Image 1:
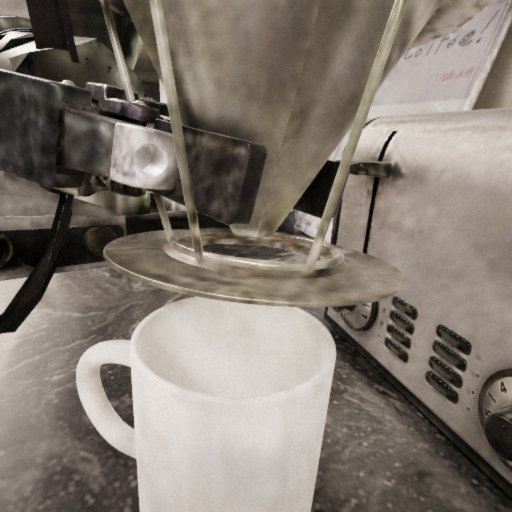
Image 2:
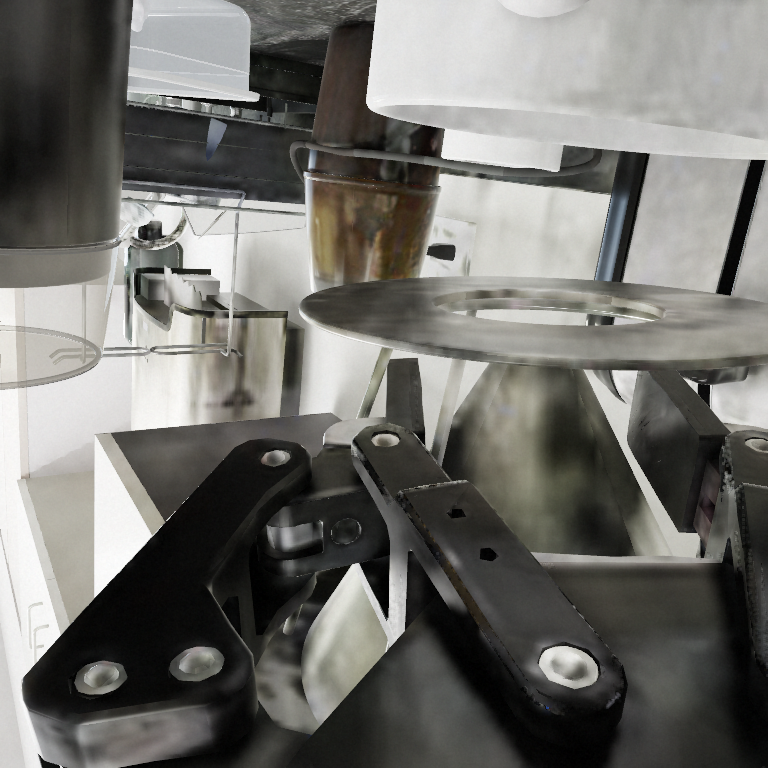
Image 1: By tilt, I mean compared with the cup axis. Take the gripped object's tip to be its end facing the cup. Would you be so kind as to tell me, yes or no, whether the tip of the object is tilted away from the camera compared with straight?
No

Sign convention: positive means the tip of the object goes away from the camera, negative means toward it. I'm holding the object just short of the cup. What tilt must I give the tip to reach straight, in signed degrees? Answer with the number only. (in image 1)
5.5

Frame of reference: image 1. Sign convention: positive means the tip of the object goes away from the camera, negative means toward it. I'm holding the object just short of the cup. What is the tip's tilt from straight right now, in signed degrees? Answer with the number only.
-5.5

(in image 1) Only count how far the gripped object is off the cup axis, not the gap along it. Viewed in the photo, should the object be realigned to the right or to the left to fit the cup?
Left

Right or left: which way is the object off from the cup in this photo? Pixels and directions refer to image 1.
It's off to the right.

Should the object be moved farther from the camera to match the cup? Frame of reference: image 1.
Yes

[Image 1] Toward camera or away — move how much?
2.9 mm away from the camera.

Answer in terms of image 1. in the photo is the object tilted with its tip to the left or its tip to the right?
left

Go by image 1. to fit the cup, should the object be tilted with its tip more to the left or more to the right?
right
